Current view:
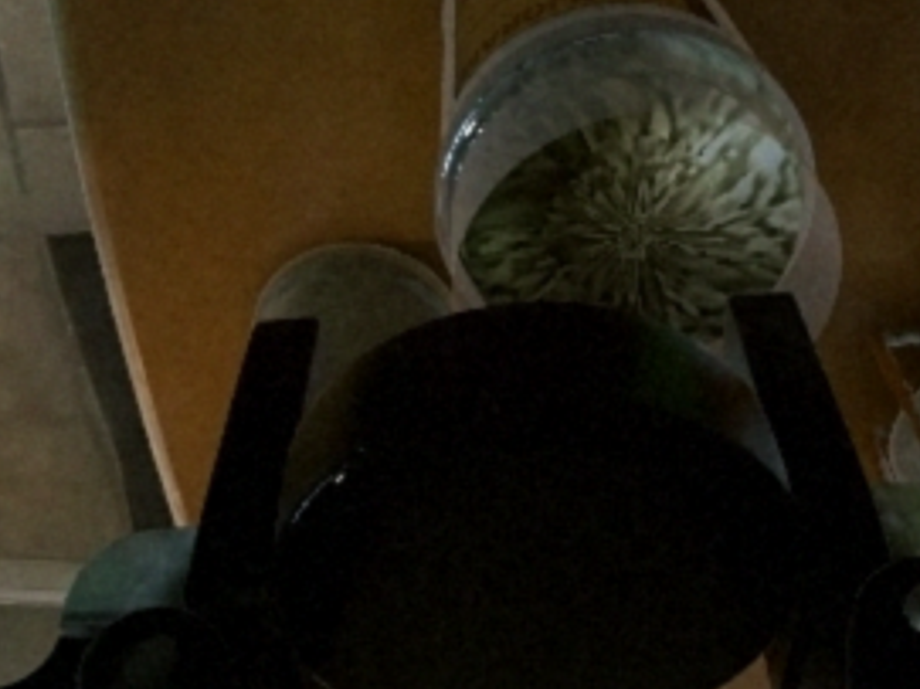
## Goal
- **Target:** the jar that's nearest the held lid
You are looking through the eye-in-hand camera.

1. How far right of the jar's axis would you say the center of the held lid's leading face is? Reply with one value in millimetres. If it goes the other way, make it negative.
-14

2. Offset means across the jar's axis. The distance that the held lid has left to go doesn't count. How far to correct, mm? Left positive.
-14 mm

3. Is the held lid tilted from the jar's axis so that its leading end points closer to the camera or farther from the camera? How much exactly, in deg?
Farther, 1°

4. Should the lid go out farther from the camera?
No

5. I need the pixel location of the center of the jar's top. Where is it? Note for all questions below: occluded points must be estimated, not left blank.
(635, 234)

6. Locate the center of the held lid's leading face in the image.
(532, 503)

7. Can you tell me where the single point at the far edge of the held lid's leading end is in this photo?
(568, 644)

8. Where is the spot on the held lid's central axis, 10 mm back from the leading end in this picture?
(540, 589)

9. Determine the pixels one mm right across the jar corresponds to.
9.2

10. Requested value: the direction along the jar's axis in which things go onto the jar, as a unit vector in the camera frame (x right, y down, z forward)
[-0.07, -0.61, 0.79]

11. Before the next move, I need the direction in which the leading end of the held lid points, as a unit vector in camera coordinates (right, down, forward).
[-0.07, -0.59, 0.80]

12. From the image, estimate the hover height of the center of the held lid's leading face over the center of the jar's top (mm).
30 mm

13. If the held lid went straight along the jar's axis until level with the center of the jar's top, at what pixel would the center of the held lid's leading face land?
(515, 307)
